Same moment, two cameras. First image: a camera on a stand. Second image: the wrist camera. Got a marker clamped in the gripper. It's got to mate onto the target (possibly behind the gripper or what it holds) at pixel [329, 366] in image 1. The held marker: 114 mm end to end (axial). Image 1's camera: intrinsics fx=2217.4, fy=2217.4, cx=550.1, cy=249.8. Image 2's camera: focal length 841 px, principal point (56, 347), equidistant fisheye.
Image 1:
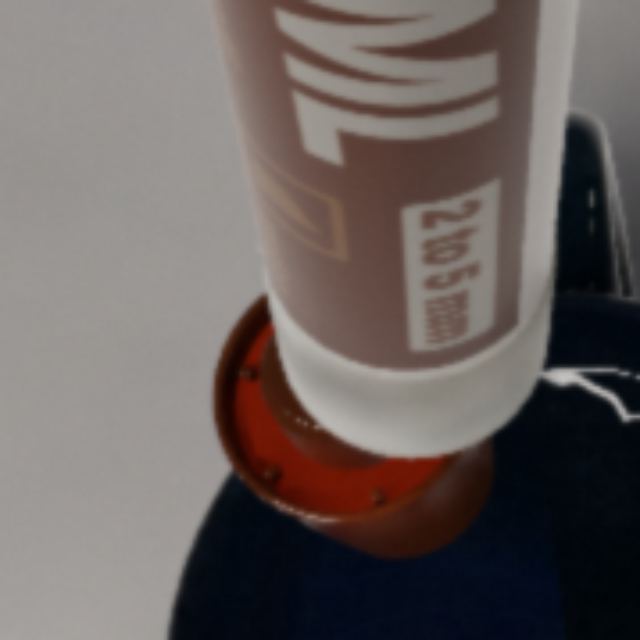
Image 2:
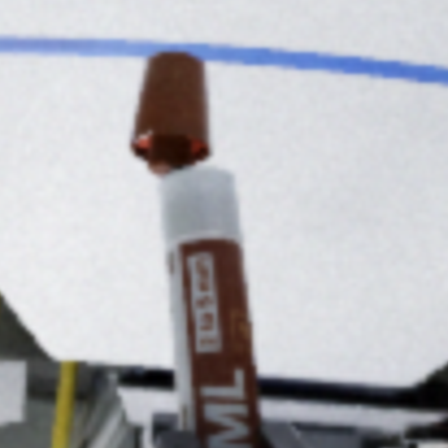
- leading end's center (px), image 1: (413, 331)
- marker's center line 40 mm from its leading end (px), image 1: (398, 53)
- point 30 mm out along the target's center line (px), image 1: (217, 211)
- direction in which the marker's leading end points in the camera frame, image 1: [-0.04, 0.38, 0.92]
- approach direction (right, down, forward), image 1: [0.11, 0.33, 0.94]
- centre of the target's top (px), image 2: (169, 172)
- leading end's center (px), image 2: (196, 182)
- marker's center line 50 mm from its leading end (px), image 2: (218, 401)
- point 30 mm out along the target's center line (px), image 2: (160, 299)
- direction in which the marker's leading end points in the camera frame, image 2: [-0.05, -0.97, 0.22]
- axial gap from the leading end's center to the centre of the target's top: 2 mm
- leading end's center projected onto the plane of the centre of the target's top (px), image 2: (196, 172)
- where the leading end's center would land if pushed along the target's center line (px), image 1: (419, 341)

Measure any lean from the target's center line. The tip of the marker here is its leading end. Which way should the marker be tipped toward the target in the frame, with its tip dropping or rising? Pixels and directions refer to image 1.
rising

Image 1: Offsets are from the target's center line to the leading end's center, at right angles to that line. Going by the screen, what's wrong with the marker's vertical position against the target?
It's high

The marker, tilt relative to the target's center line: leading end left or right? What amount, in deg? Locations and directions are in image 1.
left, 9°

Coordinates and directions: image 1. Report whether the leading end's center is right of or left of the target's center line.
right

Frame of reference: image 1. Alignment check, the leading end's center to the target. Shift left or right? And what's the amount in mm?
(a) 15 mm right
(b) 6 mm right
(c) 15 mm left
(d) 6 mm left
d
